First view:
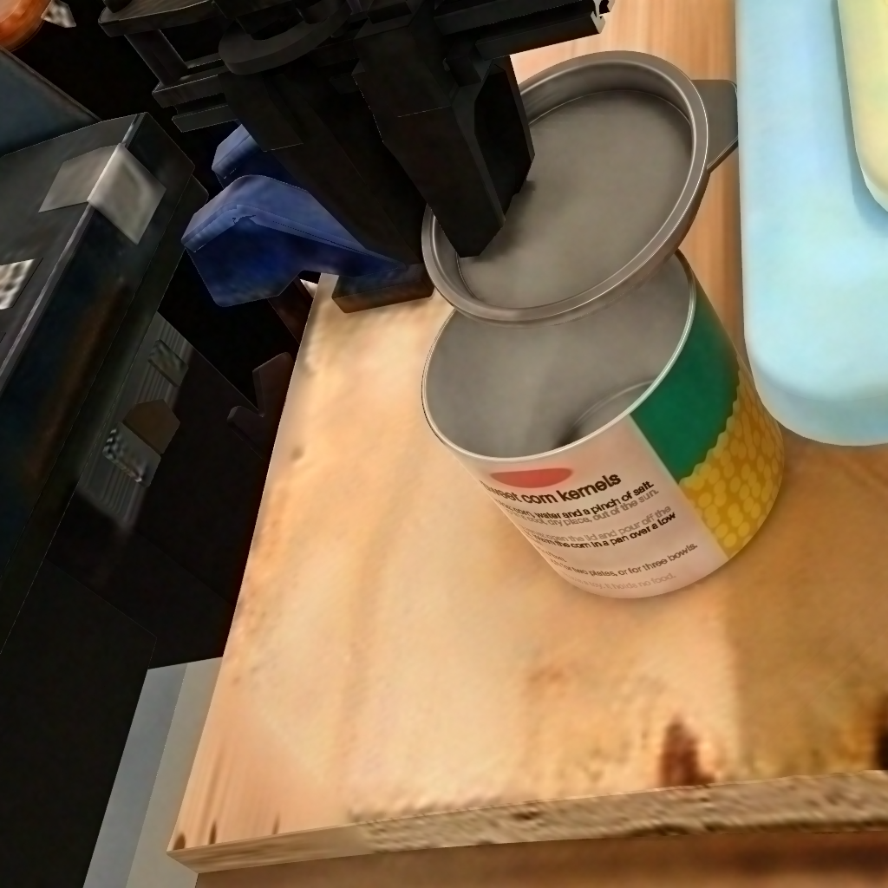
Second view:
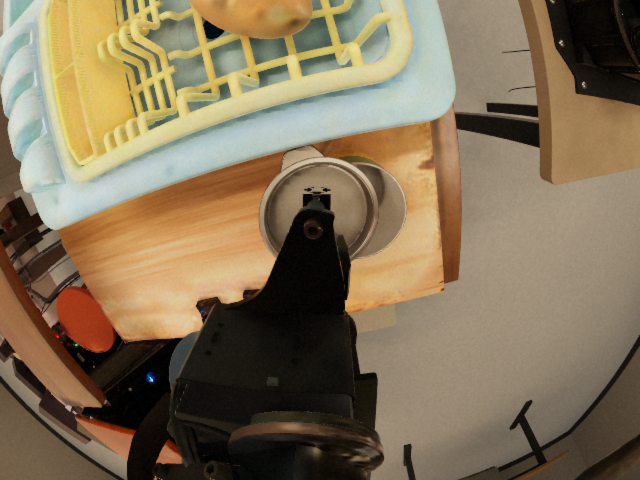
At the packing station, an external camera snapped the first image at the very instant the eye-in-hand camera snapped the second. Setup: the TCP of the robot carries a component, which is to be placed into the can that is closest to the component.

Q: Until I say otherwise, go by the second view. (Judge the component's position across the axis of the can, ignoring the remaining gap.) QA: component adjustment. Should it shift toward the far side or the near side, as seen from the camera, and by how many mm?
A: Far side, 10.2 mm

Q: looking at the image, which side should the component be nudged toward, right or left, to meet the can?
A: right

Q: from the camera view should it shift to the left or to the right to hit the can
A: to the right

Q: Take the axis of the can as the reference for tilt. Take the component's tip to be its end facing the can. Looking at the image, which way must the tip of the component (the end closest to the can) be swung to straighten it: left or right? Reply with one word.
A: right
